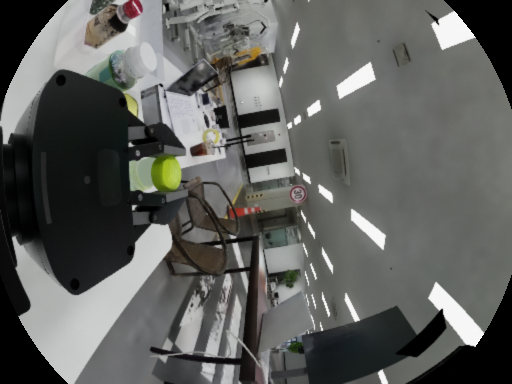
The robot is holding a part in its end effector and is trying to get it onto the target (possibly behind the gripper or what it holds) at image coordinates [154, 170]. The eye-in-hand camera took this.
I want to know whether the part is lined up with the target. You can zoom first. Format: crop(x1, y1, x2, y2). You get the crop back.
crop(110, 130, 210, 230)
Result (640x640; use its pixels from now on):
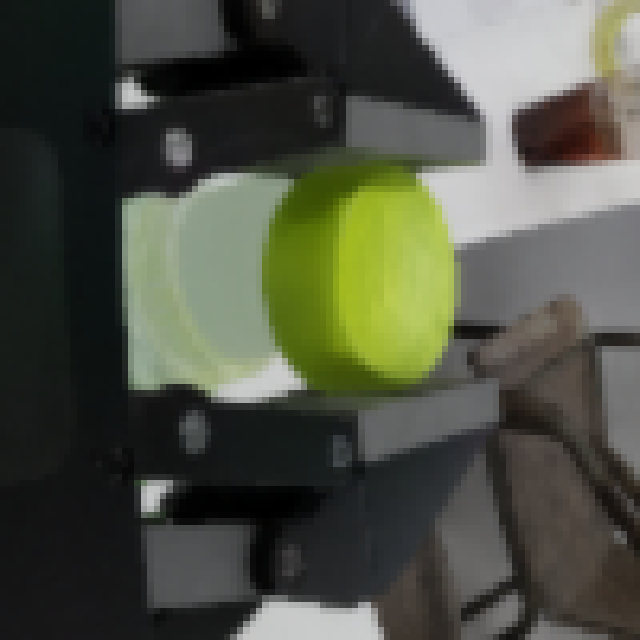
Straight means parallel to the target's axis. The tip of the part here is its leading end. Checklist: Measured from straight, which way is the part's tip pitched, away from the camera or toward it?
The tip is pitched 7° away from the camera.
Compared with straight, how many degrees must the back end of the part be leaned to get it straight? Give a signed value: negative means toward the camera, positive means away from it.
+7°
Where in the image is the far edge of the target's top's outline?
(329, 249)
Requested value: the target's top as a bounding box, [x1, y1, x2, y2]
[231, 170, 332, 349]
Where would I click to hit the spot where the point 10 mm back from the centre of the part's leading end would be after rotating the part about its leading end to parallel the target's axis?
(396, 265)
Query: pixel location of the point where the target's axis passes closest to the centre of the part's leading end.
(346, 243)
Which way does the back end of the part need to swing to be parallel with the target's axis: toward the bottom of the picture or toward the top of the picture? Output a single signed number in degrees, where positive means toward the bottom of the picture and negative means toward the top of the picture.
-7
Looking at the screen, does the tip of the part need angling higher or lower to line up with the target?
Lower
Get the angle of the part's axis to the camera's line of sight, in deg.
52°
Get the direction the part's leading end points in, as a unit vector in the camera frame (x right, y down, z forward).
[-0.99, 0.02, 0.16]
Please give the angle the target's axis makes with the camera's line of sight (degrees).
57°
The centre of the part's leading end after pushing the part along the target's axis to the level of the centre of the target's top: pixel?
(271, 297)
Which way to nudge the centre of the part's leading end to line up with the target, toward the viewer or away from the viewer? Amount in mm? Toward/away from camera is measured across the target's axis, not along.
away, 5.5 mm
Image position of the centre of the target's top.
(284, 259)
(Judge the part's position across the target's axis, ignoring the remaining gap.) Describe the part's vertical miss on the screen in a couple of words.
Too far down
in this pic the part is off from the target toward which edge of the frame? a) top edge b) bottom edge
b
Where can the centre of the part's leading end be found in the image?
(334, 281)
